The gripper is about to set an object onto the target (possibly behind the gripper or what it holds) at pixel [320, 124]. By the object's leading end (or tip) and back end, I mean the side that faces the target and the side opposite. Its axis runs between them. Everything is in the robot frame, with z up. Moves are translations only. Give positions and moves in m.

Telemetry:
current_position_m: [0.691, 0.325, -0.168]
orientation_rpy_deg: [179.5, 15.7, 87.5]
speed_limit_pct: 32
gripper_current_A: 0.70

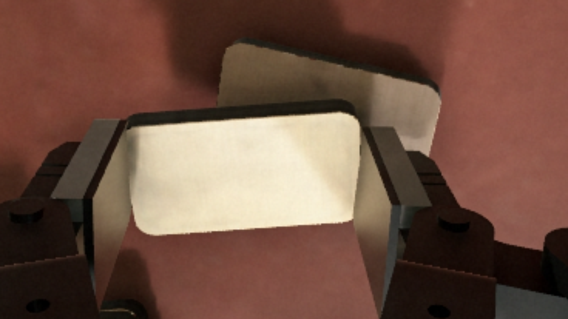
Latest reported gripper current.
0.70 A

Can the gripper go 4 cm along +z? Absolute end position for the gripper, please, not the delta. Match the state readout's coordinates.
[0.691, 0.325, -0.128]
